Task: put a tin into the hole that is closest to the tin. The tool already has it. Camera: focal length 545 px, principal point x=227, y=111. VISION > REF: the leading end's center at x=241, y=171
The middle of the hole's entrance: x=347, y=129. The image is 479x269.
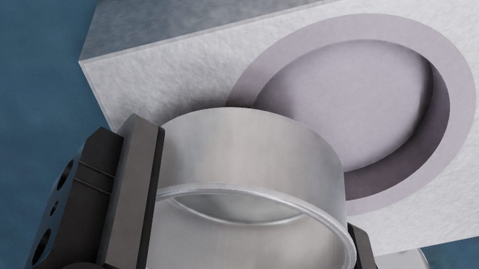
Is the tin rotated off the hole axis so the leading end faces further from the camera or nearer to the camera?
Nearer
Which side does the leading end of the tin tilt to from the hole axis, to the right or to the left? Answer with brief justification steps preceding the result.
Leading end at x=241, y=171
20 mm back along its center line: x=232, y=249
If it were straight, that would be at x=248, y=237
The difference has a component of 20.0 px to the left
At about 4.78 px/mm, that's 20.0 / 4.78 = 4.2 mm
Its back end leans asin(4.2 / 20) = 12° that way, so its leading end points to the right
Answer: Right
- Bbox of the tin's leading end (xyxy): [142, 104, 343, 222]
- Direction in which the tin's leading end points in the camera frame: [0.11, -0.75, 0.65]
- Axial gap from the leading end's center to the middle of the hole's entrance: 8.8 mm
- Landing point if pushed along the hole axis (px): x=238, y=147
